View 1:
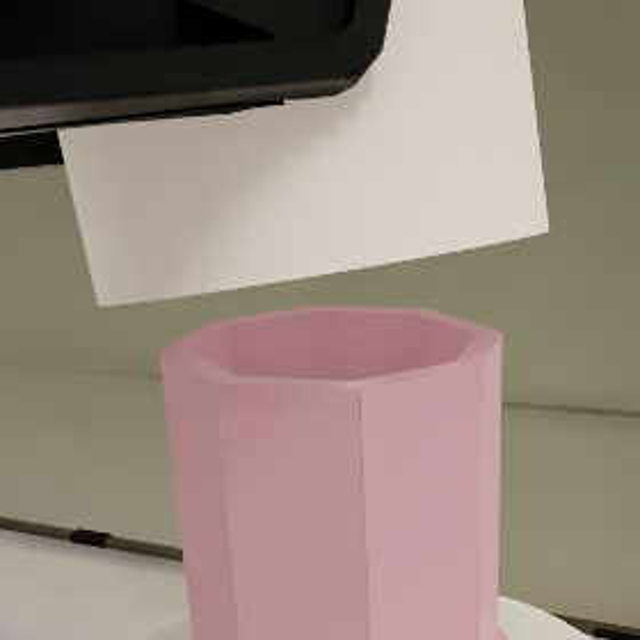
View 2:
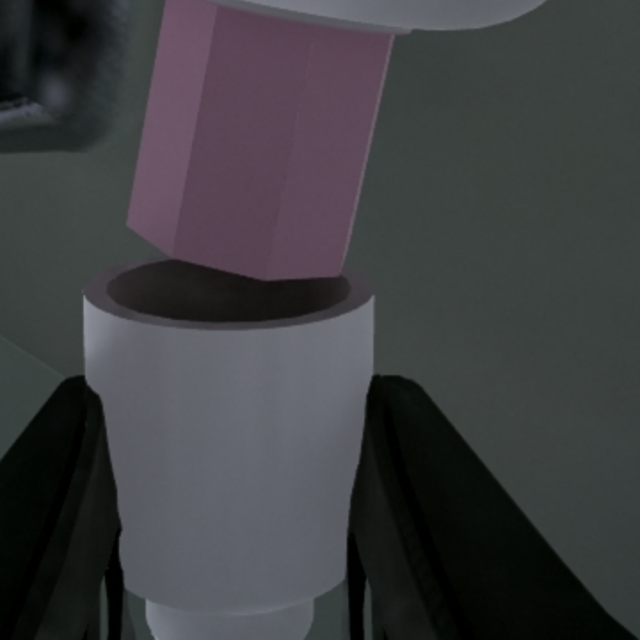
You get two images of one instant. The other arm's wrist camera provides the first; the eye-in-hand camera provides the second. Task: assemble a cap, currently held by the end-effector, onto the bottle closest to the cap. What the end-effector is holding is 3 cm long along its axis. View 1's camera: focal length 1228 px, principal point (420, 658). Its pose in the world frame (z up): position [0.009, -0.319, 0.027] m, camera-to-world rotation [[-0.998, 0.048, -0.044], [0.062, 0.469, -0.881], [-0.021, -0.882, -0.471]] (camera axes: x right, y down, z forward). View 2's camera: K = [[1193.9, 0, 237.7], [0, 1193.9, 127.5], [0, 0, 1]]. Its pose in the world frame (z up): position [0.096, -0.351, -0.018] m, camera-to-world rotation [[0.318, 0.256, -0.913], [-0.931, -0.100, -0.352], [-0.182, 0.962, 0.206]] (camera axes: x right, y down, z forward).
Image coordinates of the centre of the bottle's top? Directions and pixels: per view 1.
(331, 341)

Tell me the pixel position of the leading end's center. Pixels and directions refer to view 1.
(324, 266)

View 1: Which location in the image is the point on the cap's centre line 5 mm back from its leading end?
(306, 165)

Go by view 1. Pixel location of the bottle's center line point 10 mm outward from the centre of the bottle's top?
(320, 142)

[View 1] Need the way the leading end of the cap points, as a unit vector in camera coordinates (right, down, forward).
[0.15, 0.93, 0.33]

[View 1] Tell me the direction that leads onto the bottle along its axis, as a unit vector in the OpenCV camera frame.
[0.02, 0.88, 0.47]

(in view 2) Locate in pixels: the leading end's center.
(228, 285)

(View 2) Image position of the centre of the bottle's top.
(239, 239)

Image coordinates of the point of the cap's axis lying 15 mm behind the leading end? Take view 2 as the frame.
(229, 460)

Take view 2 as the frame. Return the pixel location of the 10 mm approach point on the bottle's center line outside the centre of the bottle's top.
(217, 353)

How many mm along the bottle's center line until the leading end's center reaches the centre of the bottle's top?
4.0 mm

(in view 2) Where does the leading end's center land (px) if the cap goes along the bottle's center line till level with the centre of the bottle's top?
(237, 239)

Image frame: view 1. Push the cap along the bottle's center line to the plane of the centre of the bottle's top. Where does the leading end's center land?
(328, 342)

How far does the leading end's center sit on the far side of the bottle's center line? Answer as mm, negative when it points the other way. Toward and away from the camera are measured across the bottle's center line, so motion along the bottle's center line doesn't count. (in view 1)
-0.2

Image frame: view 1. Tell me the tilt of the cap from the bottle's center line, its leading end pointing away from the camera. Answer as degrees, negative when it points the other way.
-9

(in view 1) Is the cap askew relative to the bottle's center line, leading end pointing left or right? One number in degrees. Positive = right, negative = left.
7

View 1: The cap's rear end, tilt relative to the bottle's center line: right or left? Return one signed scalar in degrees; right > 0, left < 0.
-7

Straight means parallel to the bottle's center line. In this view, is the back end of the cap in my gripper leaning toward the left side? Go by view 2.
No
